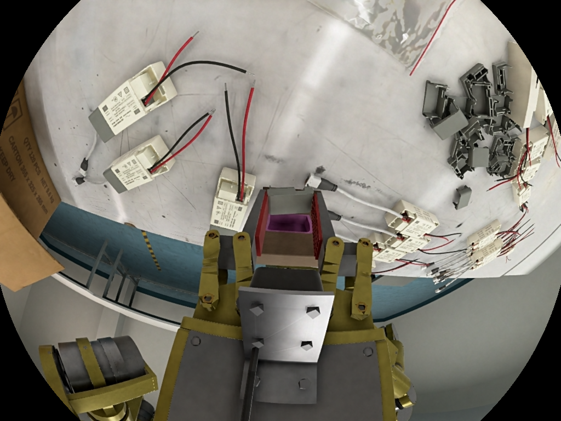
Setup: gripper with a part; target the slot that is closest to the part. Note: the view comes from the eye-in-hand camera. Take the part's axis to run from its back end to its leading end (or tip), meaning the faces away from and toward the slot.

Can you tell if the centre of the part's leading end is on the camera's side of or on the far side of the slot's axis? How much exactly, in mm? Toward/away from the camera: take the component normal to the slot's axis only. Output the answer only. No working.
Far side, 0.1 mm
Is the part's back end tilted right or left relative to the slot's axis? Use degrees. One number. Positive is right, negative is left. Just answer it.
-4.1
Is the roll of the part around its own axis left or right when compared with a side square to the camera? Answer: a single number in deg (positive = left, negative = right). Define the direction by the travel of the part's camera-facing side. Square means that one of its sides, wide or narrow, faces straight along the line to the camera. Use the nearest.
-8.1
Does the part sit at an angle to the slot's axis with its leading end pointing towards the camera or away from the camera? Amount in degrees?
Away, 1.0 deg
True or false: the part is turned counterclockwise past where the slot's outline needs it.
True
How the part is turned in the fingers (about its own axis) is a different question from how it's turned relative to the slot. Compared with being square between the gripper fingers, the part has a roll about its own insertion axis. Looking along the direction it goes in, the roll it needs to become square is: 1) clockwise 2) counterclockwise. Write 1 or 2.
1
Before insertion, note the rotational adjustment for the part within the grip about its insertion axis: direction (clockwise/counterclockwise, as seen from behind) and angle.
Clockwise, 8.3°
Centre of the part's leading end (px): (289, 207)
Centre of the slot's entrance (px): (288, 222)
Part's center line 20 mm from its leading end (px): (289, 191)
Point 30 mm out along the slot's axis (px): (292, 202)
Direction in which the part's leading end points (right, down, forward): [0.00, 0.66, 0.75]
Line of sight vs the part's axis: 42.5 deg
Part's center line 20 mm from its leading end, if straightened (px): (291, 191)
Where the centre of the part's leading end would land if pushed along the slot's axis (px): (286, 222)
